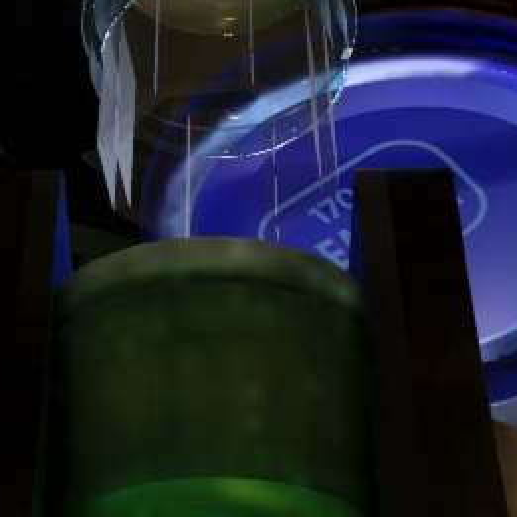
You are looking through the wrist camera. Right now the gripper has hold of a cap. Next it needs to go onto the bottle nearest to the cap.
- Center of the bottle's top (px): (218, 167)
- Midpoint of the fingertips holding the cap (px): (208, 242)
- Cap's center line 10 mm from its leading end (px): (211, 449)
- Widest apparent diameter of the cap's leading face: 341 px
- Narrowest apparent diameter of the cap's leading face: 181 px
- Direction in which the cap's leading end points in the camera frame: [0.04, -0.77, 0.63]
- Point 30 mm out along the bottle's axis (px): (220, 456)
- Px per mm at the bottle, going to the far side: 8.6
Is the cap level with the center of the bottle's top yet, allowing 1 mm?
No
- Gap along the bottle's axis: 20 mm
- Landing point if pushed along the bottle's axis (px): (208, 153)
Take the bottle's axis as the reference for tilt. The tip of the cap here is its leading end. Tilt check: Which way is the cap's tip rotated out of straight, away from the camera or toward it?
The tip is rotated 10° toward the camera.
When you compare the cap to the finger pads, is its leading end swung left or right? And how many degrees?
Left, 1 degree
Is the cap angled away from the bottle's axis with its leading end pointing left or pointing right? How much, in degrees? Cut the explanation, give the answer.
Left, 1 degree
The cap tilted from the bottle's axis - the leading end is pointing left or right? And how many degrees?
Left, 1 degree
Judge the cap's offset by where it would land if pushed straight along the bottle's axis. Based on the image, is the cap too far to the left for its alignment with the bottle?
Yes
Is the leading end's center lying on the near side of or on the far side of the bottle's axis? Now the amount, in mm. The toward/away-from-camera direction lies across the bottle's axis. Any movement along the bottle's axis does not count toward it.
Near side, 2 mm
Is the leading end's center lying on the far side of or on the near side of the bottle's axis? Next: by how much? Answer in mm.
Near side, 2 mm
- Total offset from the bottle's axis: 2 mm
